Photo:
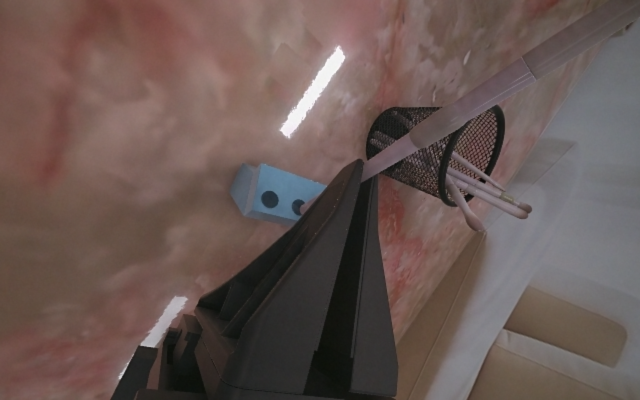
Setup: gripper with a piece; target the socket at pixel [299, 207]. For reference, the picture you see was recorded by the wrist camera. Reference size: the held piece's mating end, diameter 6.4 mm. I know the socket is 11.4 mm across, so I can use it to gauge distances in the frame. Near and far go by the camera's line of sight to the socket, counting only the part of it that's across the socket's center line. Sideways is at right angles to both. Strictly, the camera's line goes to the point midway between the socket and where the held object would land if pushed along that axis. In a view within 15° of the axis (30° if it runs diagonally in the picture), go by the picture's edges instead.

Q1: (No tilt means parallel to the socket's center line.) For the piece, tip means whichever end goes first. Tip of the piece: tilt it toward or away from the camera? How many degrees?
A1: Away, 5°

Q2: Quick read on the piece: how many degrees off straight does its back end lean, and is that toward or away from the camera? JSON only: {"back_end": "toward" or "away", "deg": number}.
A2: {"back_end": "away", "deg": 5}

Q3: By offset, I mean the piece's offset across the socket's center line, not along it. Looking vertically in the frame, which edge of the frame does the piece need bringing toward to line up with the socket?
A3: The top edge

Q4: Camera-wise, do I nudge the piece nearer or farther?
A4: farther

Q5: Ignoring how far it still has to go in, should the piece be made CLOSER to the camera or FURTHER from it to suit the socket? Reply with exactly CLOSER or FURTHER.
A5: FURTHER

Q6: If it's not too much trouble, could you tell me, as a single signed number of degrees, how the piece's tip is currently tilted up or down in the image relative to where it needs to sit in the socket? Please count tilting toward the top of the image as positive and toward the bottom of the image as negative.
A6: -4°

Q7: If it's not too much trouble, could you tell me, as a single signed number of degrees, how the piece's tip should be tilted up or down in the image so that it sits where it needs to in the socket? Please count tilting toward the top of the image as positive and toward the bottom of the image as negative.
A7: +4°

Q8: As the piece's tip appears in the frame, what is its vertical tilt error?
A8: Tip tilted down
